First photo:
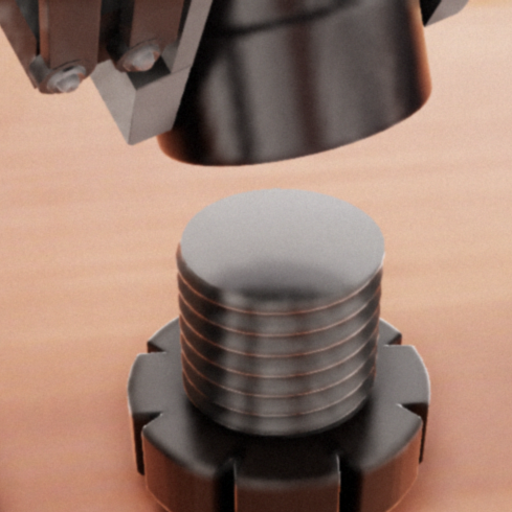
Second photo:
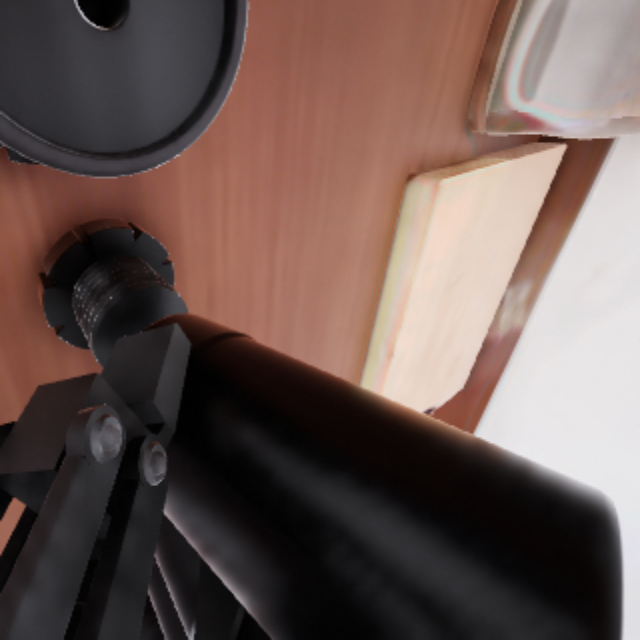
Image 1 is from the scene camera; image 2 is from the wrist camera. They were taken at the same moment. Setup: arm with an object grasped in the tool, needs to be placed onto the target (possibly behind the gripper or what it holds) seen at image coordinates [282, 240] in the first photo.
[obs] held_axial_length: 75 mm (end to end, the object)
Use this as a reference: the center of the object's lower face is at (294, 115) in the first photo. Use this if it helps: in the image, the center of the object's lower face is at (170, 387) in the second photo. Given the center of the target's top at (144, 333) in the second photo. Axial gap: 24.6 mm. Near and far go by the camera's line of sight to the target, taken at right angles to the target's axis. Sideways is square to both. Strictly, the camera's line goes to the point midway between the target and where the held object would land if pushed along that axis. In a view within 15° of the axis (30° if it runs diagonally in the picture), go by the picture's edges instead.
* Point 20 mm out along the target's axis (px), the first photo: (283, 134)
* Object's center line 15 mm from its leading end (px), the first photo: (274, 19)
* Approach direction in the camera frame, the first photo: [-0.01, 0.80, 0.61]
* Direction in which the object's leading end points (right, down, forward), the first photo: [0.20, 0.87, 0.45]
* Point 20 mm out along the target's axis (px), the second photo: (171, 370)
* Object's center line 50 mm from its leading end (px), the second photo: (351, 517)
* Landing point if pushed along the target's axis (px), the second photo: (137, 339)
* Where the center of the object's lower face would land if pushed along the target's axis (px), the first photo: (292, 248)
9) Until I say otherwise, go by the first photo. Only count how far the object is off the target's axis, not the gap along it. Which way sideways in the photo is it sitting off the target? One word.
right
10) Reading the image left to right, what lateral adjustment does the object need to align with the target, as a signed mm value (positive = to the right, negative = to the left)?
-1.8 mm
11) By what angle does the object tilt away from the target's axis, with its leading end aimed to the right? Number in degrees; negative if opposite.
12
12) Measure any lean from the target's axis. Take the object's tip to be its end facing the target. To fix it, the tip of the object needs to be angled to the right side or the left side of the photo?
It needs to be angled to the left side.
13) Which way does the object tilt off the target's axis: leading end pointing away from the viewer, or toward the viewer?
Toward
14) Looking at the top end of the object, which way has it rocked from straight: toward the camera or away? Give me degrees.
Away from the camera, 10°
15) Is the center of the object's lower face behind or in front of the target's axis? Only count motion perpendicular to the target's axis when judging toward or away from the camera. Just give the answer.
In front
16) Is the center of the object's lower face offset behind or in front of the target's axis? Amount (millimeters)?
In front, 2.3 mm
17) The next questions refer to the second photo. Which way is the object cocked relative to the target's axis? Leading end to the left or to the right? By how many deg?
Left, 15 degrees
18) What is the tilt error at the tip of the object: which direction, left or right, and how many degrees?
Left, 15°
